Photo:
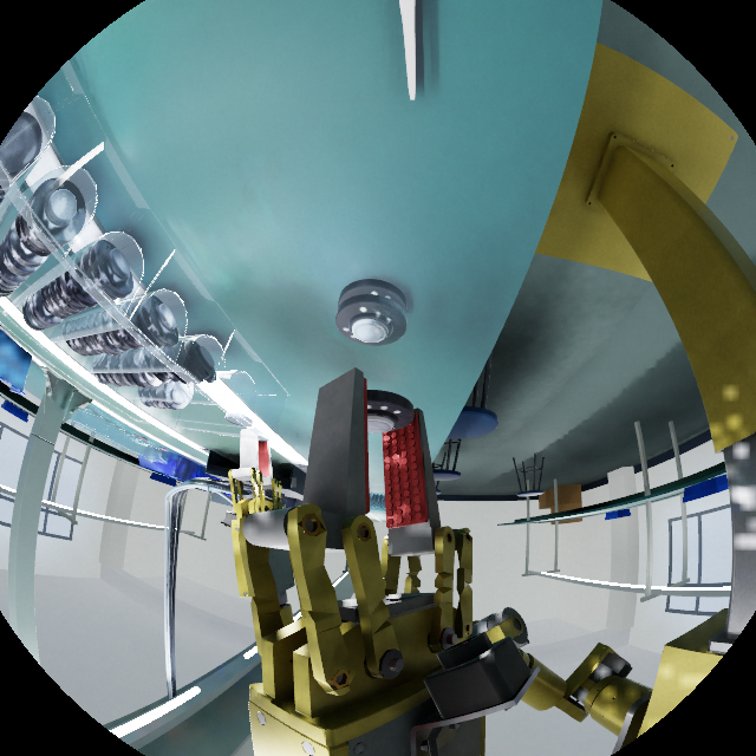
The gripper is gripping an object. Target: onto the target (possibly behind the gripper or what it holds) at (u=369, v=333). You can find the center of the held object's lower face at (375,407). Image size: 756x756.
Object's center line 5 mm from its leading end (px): (374,417)
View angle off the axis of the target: 54°
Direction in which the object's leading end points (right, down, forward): [0.05, -0.86, 0.51]
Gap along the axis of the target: 35 mm
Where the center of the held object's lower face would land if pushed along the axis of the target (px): (381,346)
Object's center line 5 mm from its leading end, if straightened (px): (374,417)

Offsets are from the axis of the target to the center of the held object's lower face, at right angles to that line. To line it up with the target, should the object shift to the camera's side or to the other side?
the camera's side

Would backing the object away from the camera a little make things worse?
Yes

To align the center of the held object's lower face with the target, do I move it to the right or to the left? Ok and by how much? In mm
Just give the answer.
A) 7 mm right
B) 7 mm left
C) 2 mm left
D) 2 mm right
B

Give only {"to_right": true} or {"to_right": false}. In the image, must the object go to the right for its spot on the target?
{"to_right": false}

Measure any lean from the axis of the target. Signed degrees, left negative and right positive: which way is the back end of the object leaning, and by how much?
+2°

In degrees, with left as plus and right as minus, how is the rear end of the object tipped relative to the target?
-2°
